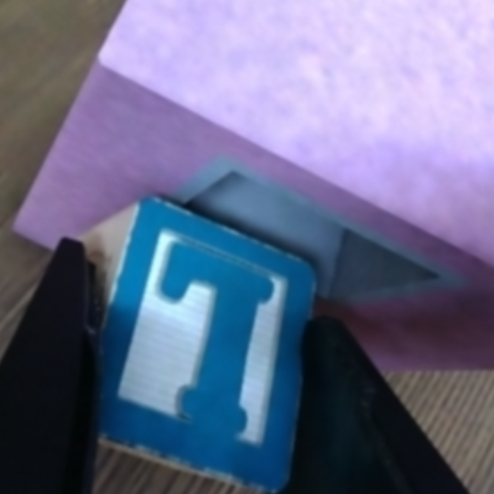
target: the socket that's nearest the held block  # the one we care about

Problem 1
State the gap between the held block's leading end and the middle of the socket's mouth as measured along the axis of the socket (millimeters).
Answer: 2.5 mm
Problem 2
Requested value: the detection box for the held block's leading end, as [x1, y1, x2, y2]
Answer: [80, 190, 317, 285]
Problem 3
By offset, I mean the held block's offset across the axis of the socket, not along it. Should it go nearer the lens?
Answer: Yes
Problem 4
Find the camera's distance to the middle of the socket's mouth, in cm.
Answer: 10.7 cm
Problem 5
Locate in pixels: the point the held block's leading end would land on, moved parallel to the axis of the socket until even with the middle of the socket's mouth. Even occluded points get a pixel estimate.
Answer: x=194, y=231
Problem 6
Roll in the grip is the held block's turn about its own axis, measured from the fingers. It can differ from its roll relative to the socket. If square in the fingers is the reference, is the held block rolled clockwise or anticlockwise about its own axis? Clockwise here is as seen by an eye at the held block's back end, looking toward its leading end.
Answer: Clockwise
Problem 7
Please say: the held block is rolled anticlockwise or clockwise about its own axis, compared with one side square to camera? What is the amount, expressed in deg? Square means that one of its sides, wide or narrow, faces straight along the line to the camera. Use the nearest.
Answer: Clockwise, 22°
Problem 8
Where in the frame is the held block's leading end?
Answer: x=189, y=244
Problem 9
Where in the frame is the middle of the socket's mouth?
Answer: x=286, y=243
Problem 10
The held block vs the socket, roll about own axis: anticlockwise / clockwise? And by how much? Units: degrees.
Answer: Clockwise, 7°
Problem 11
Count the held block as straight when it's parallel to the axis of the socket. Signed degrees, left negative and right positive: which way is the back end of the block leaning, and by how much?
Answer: +7°
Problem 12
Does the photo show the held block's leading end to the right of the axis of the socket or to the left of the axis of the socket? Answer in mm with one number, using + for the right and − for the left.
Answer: -14.1
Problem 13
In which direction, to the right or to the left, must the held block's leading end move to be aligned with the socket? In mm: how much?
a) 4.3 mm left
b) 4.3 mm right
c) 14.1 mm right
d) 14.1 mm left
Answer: c
